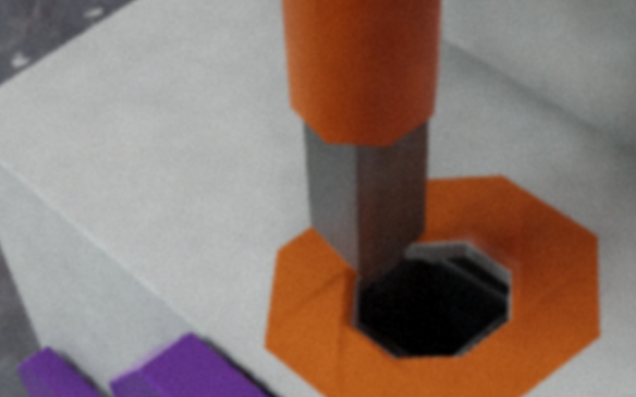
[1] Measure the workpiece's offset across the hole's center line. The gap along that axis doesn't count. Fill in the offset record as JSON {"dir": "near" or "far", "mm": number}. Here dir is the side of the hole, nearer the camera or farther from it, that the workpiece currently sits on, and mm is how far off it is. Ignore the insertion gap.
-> {"dir": "far", "mm": 2.2}
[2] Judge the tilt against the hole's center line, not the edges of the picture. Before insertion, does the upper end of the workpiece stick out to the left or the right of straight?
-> right
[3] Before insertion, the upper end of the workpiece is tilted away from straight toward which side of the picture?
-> Right
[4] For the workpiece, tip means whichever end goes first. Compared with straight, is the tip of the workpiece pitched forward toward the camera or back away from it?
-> The tip is pitched back away from the camera.
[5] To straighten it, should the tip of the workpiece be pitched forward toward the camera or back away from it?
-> The tip should be pitched forward toward the camera.
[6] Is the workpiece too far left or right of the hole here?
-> left
